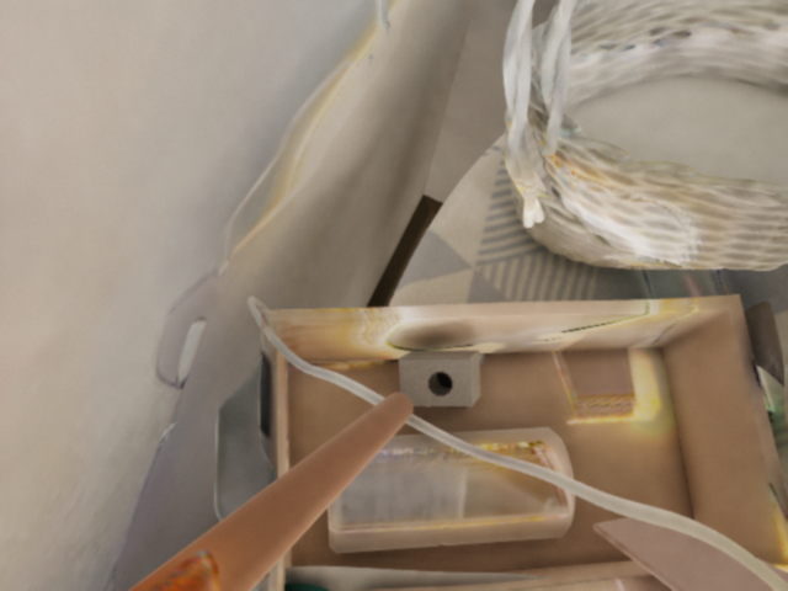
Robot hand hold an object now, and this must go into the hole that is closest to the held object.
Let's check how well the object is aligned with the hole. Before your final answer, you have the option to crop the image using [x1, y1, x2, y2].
[330, 280, 500, 450]
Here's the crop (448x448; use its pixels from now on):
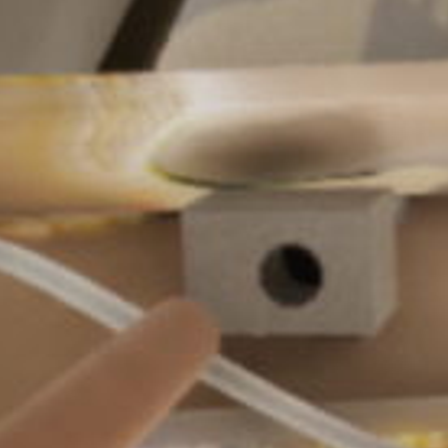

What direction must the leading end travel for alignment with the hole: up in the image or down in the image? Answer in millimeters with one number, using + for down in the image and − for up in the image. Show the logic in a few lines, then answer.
Leading end at x=180, y=337, hole at x=290, y=275
Gap along the axis ≈ 84.4 mm
Pushed straight in, it lands at x=323, y=223
Its miss has a component of 54.0 px up in the image
Scale that way ≈ 6.05 px/mm
Offset = 54.0 / 6.05 = 8.9 mm
So: 8.9

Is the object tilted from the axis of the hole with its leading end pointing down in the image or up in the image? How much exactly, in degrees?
4° down
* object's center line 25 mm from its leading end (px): x=137, y=375
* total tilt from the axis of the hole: 7°
